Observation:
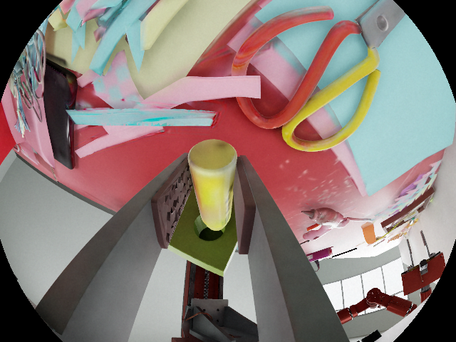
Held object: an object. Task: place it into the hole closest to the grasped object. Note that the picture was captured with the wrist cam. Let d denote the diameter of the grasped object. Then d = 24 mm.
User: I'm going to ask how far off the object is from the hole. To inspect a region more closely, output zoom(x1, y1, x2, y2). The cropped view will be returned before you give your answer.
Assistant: zoom(170, 170, 290, 290)
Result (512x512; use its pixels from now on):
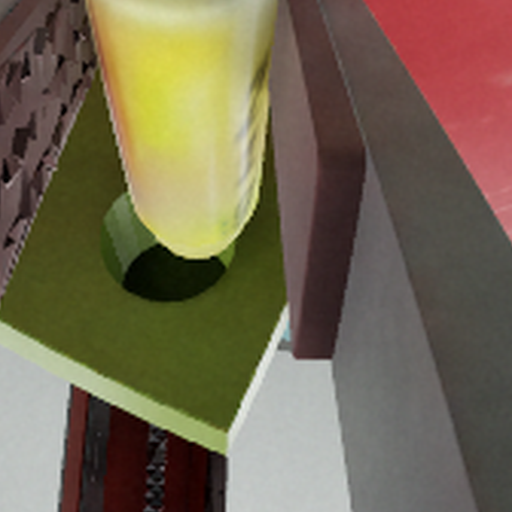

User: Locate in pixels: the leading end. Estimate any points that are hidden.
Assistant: (196, 220)

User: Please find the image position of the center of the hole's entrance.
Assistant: (166, 238)

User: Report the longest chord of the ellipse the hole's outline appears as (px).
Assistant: 136

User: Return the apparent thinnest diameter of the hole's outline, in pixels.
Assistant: 124

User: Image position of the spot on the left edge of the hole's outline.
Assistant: (99, 245)

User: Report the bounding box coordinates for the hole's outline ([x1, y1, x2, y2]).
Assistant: [99, 178, 235, 302]

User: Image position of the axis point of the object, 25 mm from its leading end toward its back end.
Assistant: (193, 165)

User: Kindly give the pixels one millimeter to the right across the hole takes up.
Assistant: 4.8

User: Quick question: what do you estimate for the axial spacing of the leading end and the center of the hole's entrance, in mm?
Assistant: 0

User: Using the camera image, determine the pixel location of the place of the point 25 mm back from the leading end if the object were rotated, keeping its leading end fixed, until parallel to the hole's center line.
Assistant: (192, 164)

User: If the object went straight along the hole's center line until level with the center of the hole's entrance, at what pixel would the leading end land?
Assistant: (197, 221)

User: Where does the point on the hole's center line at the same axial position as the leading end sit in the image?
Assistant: (166, 237)

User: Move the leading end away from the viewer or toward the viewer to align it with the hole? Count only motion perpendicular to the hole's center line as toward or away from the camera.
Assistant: toward
